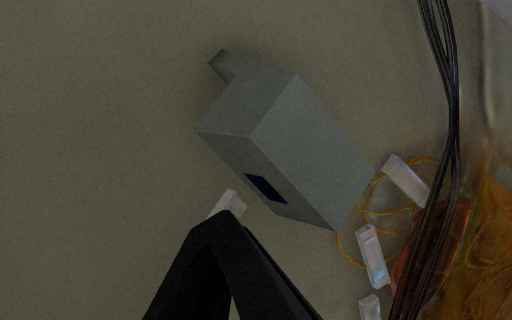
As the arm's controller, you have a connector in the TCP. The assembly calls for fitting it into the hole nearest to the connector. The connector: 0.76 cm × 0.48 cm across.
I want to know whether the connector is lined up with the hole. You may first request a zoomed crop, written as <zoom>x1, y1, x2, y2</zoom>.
<zoom>190, 150, 310, 270</zoom>
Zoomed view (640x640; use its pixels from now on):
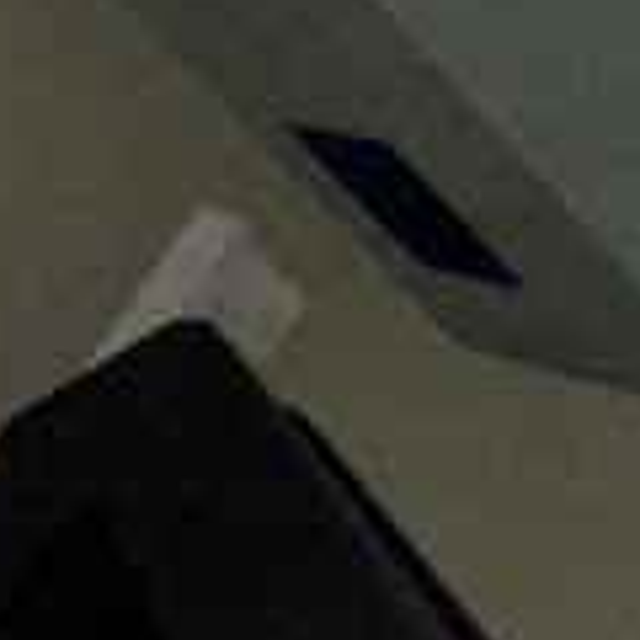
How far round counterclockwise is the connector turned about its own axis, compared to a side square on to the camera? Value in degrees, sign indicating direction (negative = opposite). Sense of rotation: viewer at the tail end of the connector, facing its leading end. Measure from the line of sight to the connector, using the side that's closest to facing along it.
-35
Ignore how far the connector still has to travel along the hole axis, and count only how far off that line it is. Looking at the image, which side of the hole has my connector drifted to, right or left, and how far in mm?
Left, 5 mm
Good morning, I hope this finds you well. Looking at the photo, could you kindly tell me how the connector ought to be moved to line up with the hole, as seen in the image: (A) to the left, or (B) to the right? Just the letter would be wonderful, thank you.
B
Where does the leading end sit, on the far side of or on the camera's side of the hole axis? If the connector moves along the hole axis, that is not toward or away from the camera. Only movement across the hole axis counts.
Far side
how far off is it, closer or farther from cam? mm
farther, 9 mm
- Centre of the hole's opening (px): [405, 206]
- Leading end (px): [259, 248]
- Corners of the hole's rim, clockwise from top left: [290, 127], [391, 148], [522, 286], [419, 260]
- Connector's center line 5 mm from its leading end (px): [211, 317]
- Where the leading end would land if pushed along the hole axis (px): [305, 185]
